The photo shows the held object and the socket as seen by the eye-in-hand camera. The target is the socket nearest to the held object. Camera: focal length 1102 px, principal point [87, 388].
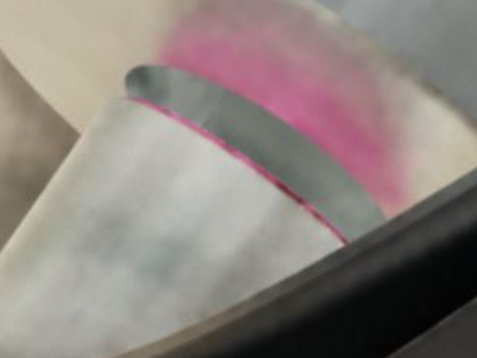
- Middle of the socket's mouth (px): [254, 166]
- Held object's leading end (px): [240, 186]
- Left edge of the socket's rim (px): [124, 79]
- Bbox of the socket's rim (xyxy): [124, 65, 393, 256]
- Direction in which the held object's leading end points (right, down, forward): [0.58, -0.81, -0.06]
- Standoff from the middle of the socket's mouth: 5 mm
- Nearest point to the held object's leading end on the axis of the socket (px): [236, 193]
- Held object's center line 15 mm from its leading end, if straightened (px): [179, 277]
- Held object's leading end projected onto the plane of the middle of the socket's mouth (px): [258, 159]
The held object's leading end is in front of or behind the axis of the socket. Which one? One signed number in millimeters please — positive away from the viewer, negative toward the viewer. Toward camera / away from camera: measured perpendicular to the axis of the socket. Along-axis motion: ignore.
-4
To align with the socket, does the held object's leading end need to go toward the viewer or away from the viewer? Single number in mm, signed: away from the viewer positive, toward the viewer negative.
+4
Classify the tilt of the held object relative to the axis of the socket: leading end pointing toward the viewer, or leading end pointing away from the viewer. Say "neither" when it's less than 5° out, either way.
Toward
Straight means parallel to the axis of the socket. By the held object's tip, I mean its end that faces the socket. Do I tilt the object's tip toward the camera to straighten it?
No.
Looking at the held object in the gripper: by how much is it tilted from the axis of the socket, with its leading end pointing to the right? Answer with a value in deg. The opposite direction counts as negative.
+1
